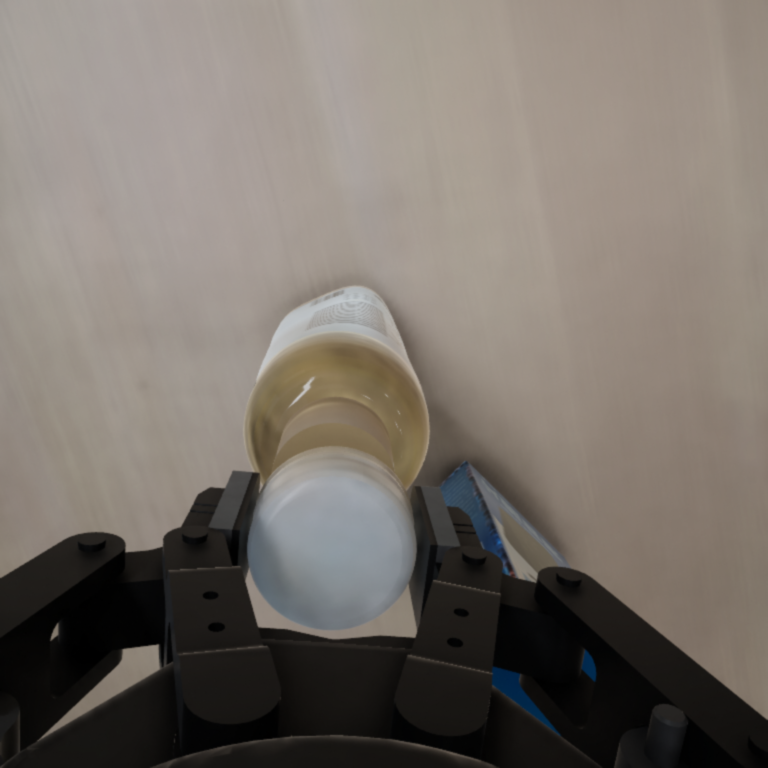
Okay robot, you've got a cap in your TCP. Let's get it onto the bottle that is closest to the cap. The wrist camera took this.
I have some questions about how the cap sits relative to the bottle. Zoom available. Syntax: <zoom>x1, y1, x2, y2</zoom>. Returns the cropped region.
<zoom>180, 370, 440, 630</zoom>
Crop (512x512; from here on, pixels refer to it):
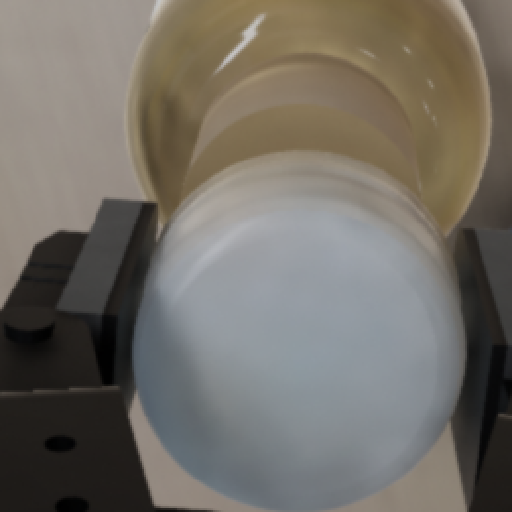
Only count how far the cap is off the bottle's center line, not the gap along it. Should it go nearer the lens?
Yes
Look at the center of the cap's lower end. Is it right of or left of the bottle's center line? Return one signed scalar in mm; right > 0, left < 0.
1
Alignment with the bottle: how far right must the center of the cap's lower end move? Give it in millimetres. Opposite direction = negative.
-1
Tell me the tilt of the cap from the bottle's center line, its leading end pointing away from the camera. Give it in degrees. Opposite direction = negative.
5
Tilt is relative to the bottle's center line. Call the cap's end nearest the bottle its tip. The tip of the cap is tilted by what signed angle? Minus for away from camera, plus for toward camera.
-5°
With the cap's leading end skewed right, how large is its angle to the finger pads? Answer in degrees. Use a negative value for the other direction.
1
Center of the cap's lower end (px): (302, 301)
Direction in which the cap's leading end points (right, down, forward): [-0.05, -0.17, 0.98]
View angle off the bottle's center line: 23°
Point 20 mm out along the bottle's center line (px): (297, 280)
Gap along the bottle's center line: 19 mm
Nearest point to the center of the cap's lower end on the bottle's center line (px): (297, 279)
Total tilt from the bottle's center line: 5°
